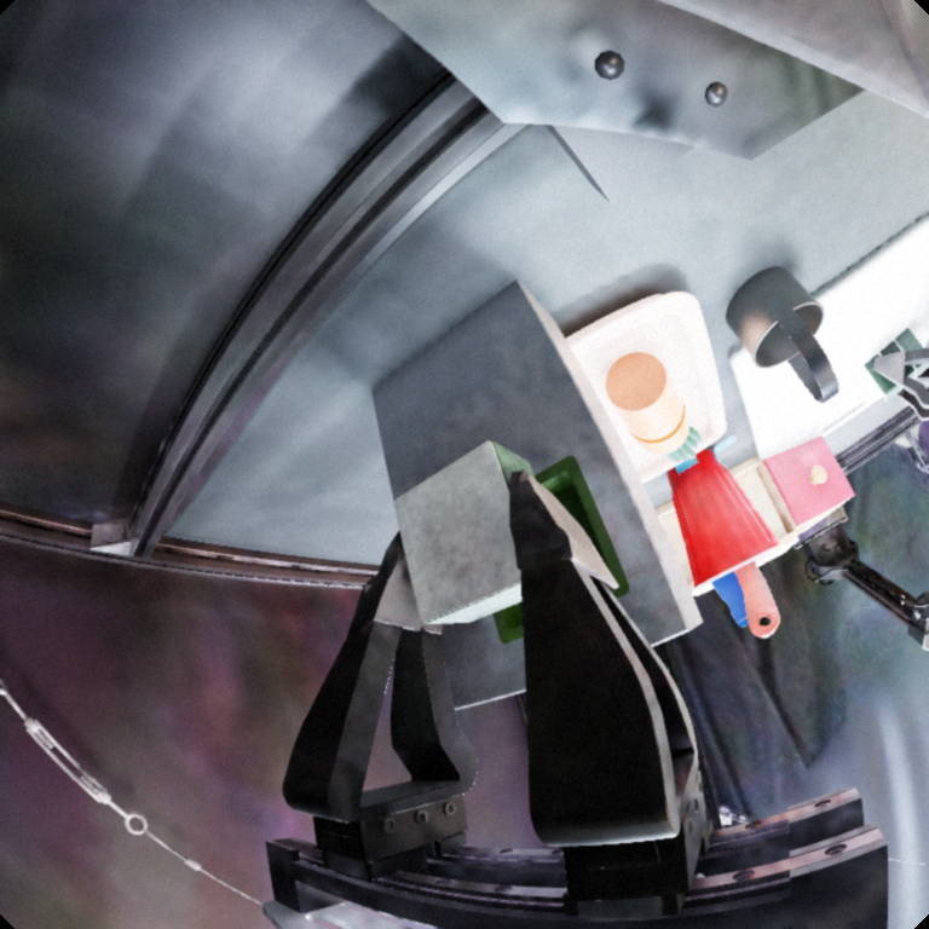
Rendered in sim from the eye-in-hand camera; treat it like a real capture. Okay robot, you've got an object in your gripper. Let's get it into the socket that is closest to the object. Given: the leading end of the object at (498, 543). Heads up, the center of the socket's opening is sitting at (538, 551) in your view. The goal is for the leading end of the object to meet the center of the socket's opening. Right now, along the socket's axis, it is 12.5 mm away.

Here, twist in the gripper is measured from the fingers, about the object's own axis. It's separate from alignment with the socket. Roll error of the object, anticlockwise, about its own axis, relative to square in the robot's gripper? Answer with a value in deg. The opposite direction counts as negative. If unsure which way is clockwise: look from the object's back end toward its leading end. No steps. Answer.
+3.9
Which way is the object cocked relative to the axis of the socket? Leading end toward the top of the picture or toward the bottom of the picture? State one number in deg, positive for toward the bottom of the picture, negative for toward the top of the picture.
0.0
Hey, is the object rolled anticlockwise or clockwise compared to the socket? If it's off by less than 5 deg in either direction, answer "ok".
ok
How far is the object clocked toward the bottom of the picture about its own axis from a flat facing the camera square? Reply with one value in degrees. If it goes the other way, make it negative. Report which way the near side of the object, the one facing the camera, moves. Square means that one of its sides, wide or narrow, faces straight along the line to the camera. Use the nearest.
-34.5
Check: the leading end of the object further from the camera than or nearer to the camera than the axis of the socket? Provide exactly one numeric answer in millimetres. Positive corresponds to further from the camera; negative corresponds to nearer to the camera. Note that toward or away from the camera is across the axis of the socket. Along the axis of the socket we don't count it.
+7
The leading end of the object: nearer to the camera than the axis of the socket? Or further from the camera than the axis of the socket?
Further
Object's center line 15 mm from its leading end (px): (468, 536)
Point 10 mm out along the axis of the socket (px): (523, 547)
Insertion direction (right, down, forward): [0.59, 0.26, 0.77]
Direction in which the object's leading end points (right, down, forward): [0.59, 0.26, 0.77]
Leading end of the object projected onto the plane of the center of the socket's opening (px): (519, 547)
